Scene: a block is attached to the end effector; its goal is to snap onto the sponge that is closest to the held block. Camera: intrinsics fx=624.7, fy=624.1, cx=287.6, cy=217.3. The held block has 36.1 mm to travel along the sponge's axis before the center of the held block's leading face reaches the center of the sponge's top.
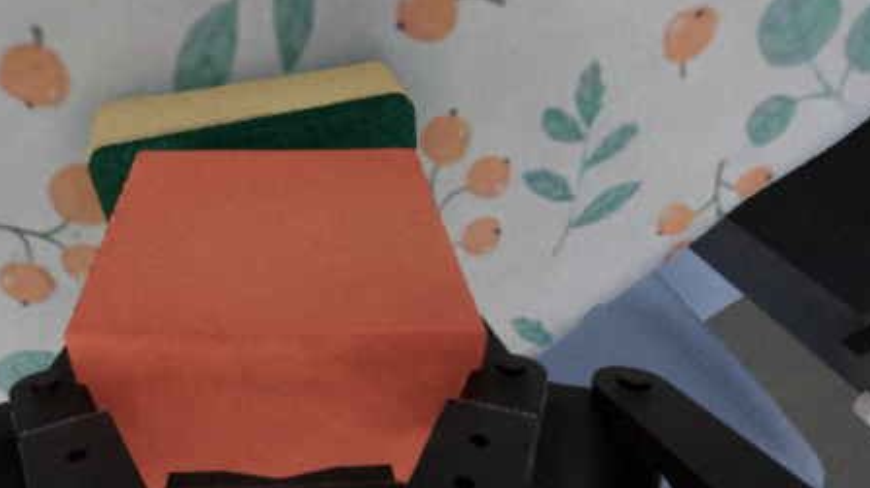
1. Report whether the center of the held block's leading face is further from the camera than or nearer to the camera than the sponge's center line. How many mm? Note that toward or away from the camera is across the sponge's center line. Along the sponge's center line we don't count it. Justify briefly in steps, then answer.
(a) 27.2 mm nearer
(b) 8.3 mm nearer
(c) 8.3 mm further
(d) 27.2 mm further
Leading end at (279, 256), sponge at (267, 215)
Gap along the axis ≈ 36.1 mm
Pushed straight on, it lands at (267, 193)
Its miss has a component of 21.2 px nearer to the camera
Scale that way ≈ 2.55 px/mm
Offset = 21.2 / 2.55 = 8.3 mm
Answer: b
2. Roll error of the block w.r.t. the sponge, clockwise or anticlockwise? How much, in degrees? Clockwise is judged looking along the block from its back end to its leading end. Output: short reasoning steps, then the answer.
Across its leading end, its midline runs from (153, 258) to (405, 254)
Matched to the sponge, that would run from (156, 272) to (406, 240)
So it's rolled about 8° clockwise
Answer: clockwise, 8°
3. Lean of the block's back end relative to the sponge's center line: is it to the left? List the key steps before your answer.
Leading end at (279, 256)
50 mm back along its center line: (283, 393)
If it were straight, that would be at (307, 390)
The difference has a component of 24.1 px to the left
At about 4.63 px/mm, that's 24.1 / 4.63 = 5.2 mm
Its back end leans asin(5.2 / 50) = 6° that way, so its leading end points to the right
Answer: yes
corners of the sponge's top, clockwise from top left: (81, 155), (417, 94), (422, 263), (139, 318)
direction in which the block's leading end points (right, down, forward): [-0.03, -0.54, 0.84]
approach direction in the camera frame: [-0.13, -0.53, 0.84]
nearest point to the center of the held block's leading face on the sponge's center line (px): (280, 279)
